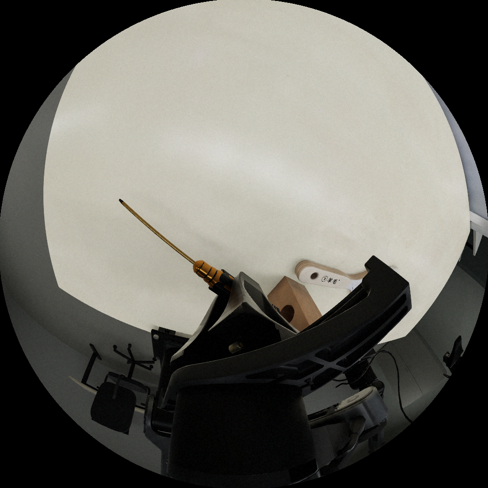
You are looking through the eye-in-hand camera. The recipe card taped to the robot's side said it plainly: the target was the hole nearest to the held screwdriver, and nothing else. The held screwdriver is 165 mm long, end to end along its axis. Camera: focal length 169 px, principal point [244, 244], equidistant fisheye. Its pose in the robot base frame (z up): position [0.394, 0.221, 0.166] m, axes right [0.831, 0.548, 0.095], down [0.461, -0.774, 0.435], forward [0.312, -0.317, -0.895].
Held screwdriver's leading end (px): [273, 316]
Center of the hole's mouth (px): [286, 314]
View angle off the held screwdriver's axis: 52°
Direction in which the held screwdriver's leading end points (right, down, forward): [0.74, 0.62, 0.26]
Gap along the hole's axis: 29 mm
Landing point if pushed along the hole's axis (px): [293, 323]
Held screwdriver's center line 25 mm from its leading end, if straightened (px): [251, 309]
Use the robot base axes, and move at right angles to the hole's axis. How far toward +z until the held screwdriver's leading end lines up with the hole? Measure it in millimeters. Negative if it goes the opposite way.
-16
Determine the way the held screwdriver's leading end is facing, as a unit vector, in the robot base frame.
[0.98, -0.15, 0.10]
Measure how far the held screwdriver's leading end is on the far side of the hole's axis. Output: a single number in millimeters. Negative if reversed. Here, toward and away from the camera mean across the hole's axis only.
-16
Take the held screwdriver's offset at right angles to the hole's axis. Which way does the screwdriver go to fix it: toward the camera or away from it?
Away from the camera, 16 mm.
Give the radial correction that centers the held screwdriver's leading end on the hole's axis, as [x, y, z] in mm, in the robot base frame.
[0.0, -5.0, -16.1]
